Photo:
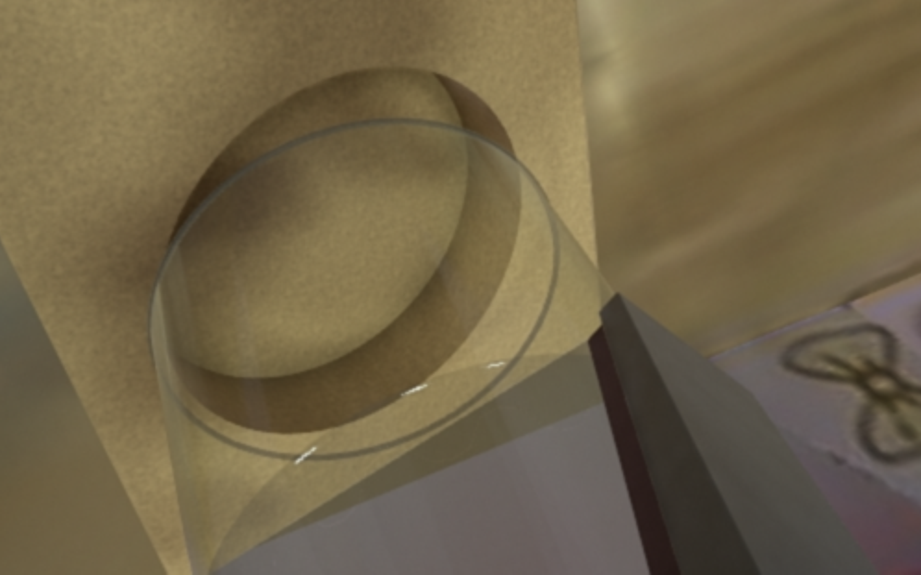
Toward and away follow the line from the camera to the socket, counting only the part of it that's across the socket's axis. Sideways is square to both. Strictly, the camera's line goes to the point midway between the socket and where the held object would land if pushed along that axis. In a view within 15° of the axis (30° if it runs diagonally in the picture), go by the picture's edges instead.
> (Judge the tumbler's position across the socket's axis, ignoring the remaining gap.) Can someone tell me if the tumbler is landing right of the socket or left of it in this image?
It's landing left of it.

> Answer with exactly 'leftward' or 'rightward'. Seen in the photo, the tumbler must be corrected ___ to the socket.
rightward

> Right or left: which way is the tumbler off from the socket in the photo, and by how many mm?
Left, 4.7 mm

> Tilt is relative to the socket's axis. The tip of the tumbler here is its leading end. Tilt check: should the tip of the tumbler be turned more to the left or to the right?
left
